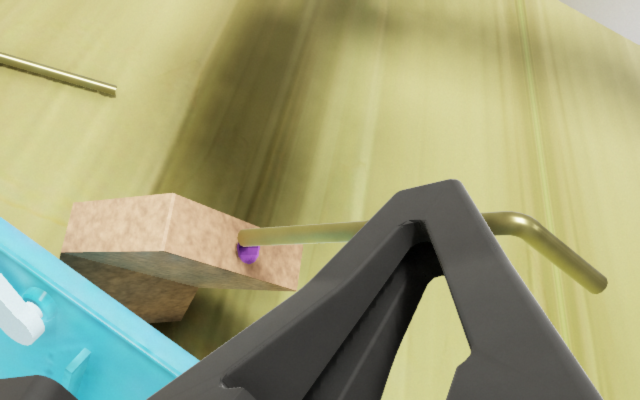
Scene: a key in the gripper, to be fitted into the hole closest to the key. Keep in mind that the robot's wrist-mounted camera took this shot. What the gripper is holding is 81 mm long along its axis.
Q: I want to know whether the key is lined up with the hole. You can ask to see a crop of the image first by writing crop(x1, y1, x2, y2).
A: crop(130, 180, 300, 350)
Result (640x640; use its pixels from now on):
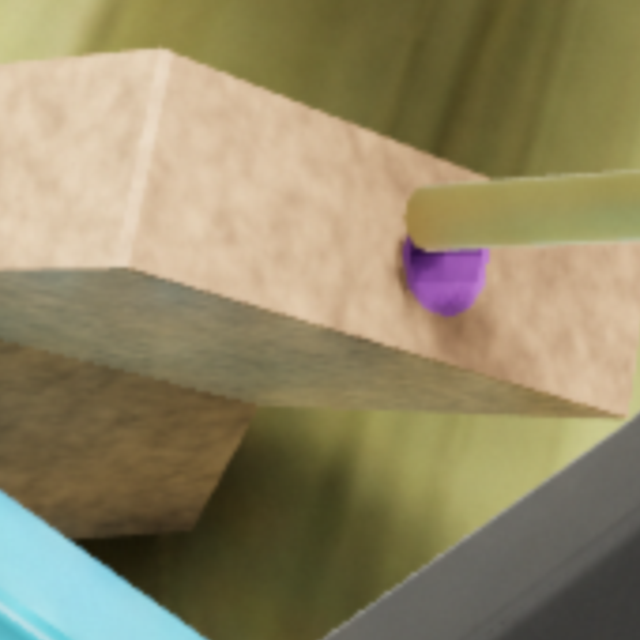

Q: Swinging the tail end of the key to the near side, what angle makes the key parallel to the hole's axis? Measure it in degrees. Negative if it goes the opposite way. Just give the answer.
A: 0

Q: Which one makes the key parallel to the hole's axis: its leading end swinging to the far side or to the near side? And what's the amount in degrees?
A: 0°

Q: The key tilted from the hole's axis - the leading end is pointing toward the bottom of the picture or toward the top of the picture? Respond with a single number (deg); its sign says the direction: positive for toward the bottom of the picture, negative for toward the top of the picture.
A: 1

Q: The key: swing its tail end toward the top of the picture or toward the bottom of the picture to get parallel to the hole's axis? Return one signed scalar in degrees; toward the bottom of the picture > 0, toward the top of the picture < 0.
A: 1

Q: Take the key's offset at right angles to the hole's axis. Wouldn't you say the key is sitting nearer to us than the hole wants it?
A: Yes

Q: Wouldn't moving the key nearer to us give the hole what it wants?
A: No

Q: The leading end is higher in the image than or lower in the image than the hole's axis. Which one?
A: Higher

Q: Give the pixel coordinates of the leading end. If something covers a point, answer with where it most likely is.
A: [427, 217]

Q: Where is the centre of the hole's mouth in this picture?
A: [446, 256]

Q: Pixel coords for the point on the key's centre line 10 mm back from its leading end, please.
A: [538, 212]

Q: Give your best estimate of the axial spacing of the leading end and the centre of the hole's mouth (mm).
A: 4

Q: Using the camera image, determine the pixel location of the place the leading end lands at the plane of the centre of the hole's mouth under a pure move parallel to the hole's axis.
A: [388, 219]

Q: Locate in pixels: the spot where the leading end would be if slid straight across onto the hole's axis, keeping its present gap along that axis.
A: [484, 255]
